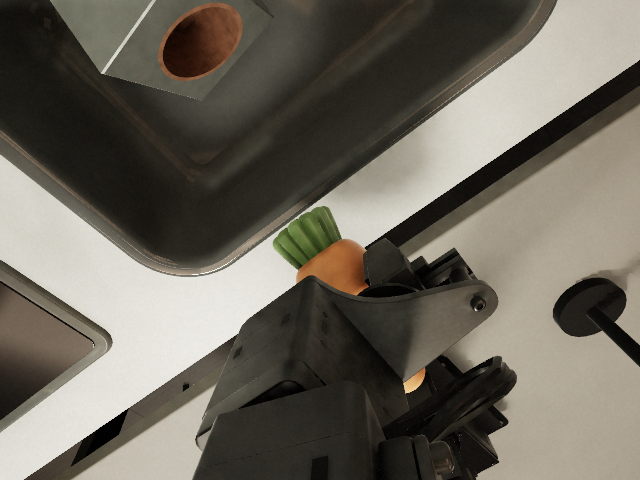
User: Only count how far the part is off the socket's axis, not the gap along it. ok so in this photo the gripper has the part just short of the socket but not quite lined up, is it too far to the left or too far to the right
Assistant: too far to the left
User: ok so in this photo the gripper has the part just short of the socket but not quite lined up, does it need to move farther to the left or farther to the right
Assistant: farther to the right
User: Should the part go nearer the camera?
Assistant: Yes
